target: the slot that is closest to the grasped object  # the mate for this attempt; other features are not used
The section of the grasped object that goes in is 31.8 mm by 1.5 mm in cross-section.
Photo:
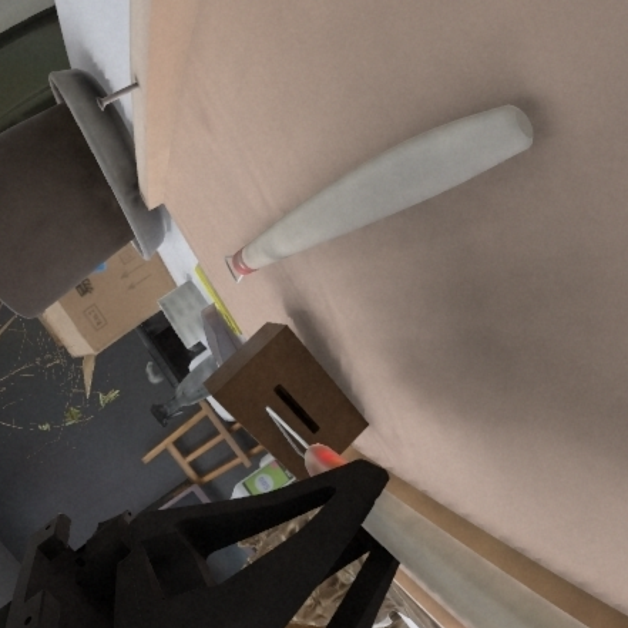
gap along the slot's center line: 0.8 mm
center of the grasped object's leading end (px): (281, 428)
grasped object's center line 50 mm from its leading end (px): (321, 463)

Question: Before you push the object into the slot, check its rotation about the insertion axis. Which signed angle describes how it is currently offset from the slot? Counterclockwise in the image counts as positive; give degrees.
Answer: -8°

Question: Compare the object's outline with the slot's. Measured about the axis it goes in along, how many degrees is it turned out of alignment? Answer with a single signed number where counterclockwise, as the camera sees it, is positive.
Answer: -8 degrees
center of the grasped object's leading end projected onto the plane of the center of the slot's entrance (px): (280, 428)
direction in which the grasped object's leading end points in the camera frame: [-0.37, -0.16, 0.91]

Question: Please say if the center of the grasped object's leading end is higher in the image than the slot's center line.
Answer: no

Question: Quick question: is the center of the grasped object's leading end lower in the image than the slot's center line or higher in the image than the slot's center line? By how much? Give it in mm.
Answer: lower, 9.0 mm
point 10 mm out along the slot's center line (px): (304, 414)
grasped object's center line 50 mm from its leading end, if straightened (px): (321, 463)
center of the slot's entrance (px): (297, 409)

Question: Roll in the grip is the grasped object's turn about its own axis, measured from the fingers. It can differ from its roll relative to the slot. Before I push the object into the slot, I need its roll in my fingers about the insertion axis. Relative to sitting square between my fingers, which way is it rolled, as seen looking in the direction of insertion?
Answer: Counterclockwise
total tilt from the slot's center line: 0°
